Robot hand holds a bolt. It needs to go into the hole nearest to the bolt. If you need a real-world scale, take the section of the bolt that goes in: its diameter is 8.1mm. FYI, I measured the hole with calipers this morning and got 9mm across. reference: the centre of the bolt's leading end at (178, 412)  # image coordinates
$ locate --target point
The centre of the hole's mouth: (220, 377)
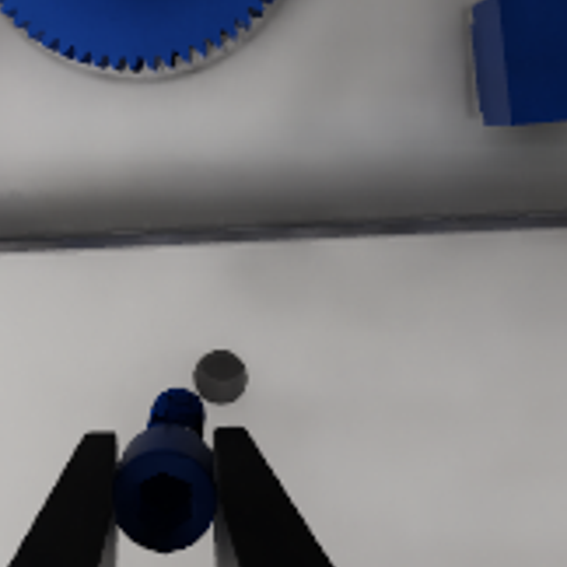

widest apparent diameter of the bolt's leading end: 55 px
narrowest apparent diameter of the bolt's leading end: 53 px
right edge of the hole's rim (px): (247, 381)
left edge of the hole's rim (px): (194, 372)
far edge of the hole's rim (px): (216, 403)
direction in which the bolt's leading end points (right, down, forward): [0.02, -0.03, 1.00]
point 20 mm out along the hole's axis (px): (217, 415)
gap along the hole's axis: 16.6 mm
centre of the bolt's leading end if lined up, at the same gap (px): (218, 407)
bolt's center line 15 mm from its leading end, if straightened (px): (170, 448)
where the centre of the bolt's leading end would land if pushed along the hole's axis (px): (185, 381)
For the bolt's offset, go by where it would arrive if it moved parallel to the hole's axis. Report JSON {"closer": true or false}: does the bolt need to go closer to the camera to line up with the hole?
{"closer": true}
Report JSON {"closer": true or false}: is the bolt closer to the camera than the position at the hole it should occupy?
{"closer": false}
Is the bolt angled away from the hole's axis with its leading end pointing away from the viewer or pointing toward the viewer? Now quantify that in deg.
4° toward
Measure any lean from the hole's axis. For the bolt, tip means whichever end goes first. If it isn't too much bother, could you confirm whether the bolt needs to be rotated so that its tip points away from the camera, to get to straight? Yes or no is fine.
Yes
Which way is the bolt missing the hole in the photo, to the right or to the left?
It's missing it to the left.
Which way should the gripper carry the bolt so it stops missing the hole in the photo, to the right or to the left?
It should carry it to the right.
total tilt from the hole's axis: 4°
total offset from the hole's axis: 6.1 mm
